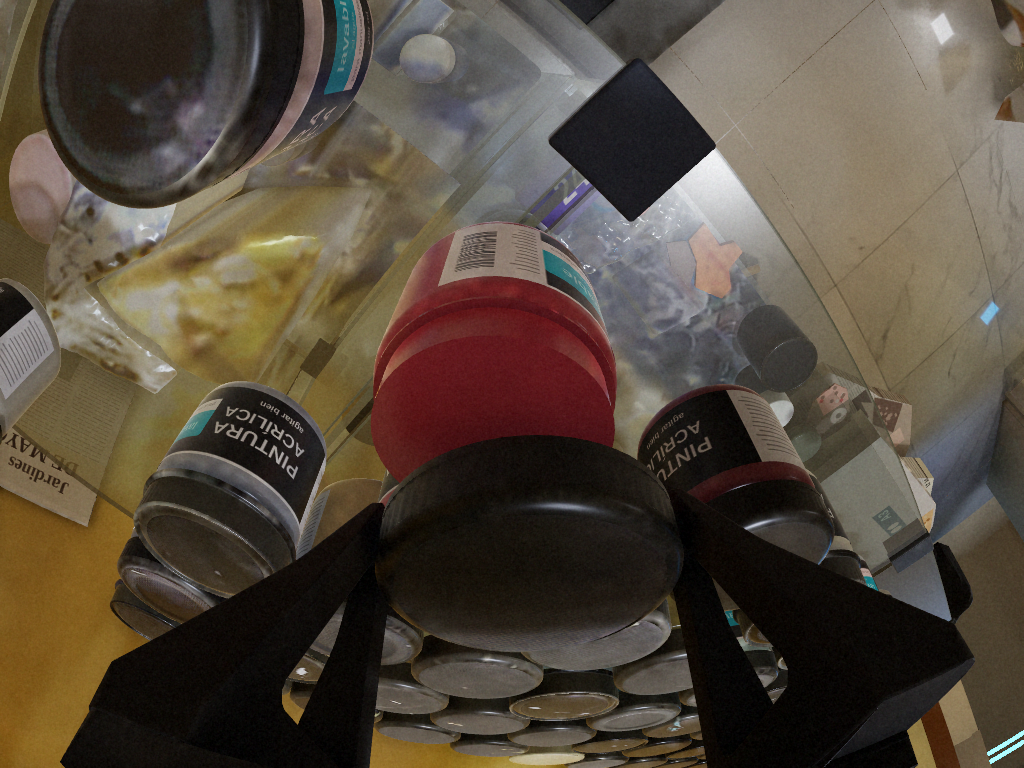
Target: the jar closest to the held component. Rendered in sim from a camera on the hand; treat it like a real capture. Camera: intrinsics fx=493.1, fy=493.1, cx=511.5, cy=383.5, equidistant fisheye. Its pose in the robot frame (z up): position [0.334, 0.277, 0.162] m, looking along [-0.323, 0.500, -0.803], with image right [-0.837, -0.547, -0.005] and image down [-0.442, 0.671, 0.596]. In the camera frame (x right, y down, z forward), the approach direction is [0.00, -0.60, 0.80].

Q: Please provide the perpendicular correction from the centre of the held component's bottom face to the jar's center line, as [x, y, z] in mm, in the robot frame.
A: [14.8, -6.3, 0.0]
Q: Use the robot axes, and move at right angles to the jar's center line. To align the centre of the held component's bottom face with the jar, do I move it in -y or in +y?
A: -y
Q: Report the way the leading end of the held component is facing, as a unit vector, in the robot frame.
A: [0.01, 0.02, -1.00]
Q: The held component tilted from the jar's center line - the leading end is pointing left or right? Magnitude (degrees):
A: Left, 1°
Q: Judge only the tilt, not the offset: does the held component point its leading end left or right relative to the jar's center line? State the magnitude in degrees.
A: Left, 1°
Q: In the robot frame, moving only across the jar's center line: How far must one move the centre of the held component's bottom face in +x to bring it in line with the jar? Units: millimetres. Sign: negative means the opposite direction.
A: 14.8
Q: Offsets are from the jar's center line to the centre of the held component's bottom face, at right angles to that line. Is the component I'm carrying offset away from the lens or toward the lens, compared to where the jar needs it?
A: It's offset away from the lens.
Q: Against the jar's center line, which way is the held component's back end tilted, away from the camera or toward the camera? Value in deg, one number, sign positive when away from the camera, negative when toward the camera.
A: -1
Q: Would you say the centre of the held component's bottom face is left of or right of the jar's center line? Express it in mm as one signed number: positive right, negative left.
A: 9.1
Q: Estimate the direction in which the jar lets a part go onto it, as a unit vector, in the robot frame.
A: [0.00, 0.00, -1.00]
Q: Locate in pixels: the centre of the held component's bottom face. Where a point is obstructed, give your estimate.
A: [528, 542]
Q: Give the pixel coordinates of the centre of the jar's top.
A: [491, 441]
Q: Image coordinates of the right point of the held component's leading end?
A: [668, 536]
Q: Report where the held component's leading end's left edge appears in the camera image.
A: [384, 541]
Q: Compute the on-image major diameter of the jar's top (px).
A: 245 px
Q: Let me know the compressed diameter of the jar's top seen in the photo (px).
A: 182 px
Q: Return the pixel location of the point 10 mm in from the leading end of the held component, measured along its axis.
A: [530, 578]
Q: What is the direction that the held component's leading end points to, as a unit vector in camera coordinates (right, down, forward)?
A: [-0.02, -0.59, 0.81]
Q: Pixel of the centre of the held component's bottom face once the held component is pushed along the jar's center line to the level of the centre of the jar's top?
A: [527, 478]
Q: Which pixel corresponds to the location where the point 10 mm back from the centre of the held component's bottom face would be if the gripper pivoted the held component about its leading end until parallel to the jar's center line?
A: [529, 578]
